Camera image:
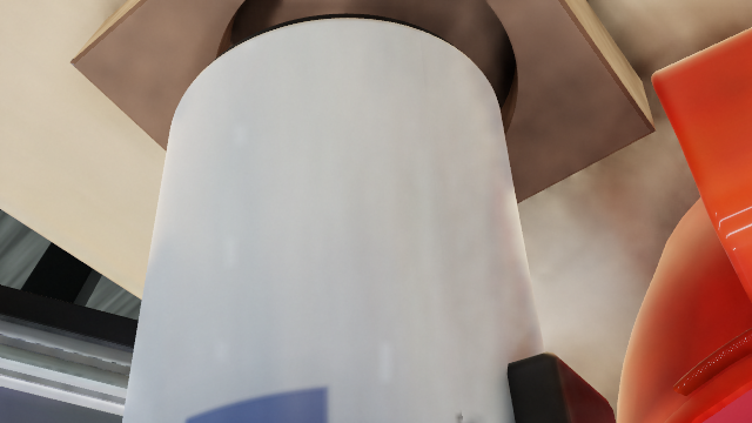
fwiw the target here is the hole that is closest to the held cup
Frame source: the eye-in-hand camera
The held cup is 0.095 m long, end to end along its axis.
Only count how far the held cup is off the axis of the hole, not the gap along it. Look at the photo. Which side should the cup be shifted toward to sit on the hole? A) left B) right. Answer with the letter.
B
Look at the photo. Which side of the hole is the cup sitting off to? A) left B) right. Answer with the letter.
A
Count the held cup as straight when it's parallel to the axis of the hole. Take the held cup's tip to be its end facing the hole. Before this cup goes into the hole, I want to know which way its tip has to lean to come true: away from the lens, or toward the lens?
Away from the lens
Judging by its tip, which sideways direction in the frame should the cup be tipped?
Right
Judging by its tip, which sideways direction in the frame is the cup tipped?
Left
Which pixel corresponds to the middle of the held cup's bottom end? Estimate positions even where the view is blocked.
[335, 134]
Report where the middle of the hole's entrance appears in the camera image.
[362, 96]
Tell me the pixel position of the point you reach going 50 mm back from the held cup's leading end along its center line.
[340, 346]
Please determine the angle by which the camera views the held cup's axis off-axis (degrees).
47 degrees
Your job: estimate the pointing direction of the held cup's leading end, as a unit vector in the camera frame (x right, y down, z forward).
[-0.05, -0.79, 0.61]
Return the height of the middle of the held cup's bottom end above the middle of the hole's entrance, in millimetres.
17 mm
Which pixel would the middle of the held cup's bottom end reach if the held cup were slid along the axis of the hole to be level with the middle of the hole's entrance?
[346, 94]
